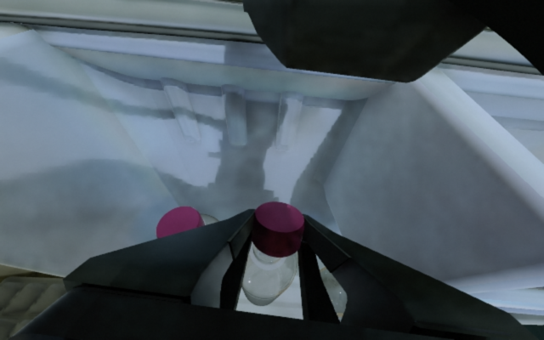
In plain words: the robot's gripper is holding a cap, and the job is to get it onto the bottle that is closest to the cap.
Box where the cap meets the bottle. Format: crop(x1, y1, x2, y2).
crop(220, 190, 340, 310)
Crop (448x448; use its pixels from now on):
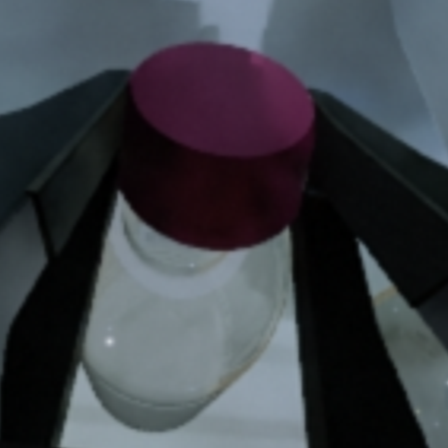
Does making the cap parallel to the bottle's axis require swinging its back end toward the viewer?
yes
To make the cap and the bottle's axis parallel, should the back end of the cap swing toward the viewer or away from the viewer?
toward
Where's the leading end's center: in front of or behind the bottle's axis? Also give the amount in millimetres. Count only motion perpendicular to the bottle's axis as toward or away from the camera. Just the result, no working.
in front, 4.5 mm
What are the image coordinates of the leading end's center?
(208,172)
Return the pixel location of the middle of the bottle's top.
(184,197)
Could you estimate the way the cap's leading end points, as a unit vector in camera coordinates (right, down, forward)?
[-0.13, 0.93, 0.34]
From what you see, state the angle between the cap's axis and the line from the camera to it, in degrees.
48 degrees
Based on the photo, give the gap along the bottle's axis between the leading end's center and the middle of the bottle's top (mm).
28.1 mm
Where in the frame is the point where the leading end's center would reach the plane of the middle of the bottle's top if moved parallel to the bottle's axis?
(195,224)
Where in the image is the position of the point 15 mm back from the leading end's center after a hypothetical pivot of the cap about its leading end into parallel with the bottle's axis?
(218,134)
